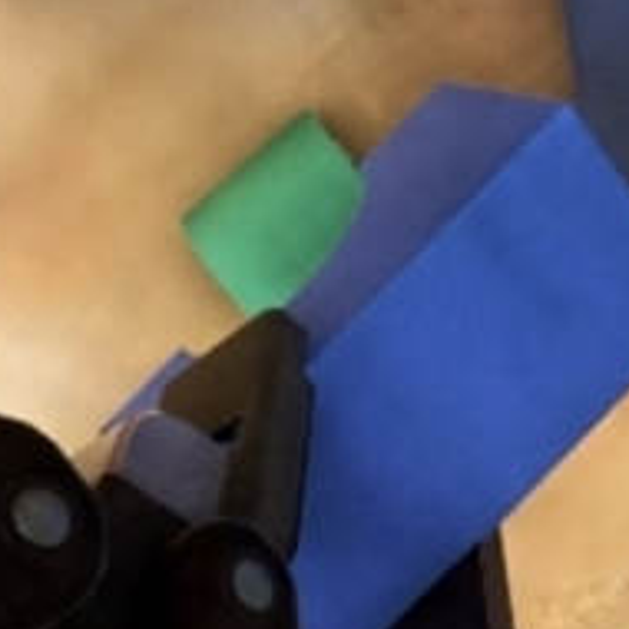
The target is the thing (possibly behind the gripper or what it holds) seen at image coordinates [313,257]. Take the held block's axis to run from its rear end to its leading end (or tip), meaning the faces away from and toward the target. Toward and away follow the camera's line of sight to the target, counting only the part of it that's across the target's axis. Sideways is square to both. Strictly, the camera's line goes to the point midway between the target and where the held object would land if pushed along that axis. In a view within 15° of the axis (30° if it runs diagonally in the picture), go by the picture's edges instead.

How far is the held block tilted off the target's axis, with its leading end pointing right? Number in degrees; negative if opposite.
-8
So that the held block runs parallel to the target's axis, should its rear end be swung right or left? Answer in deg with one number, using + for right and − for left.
-8
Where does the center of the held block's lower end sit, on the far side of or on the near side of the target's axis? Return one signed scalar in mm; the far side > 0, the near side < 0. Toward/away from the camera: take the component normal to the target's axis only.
-1.9
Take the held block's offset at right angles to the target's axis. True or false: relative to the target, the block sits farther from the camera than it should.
False
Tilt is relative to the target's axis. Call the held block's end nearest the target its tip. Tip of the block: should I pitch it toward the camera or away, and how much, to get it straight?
Toward, 4°
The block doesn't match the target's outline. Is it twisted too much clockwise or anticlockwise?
anticlockwise
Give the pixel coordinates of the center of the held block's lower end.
(347, 330)
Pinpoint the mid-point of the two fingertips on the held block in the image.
(341, 443)
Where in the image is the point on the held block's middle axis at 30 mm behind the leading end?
(413, 402)
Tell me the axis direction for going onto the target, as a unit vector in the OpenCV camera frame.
[-0.25, -0.46, 0.85]
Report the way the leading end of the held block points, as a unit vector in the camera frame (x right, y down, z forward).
[-0.35, -0.34, 0.87]
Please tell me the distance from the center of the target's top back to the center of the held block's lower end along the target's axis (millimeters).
37.6 mm
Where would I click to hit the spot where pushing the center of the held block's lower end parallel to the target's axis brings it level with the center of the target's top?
(310, 249)
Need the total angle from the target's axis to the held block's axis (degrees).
9 degrees
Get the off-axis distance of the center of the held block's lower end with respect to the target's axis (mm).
1.9 mm
